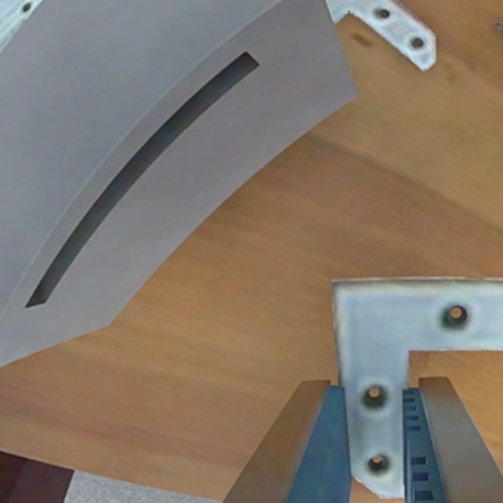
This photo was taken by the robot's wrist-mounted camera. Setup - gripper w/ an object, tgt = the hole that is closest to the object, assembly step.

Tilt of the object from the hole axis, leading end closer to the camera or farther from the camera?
Closer
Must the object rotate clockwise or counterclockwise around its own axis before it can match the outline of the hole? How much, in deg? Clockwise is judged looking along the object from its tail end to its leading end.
Clockwise, 1 deg
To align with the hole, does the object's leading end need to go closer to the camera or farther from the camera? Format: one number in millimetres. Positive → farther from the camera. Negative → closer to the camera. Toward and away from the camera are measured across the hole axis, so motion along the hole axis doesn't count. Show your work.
Leading end at (331, 280), hole at (118, 187)
Gap along the axis ≈ 31.2 mm
Pushed straight in, it lands at (228, 151)
Its miss has a component of 39.9 px farther from the camera
Scale that way ≈ 2.63 px/mm
Offset = 39.9 / 2.63 = 15.2 mm
=> -15.2
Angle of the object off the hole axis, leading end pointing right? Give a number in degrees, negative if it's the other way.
-11
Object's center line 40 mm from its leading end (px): (485, 423)
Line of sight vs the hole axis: 60 deg
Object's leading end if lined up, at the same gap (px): (238, 345)
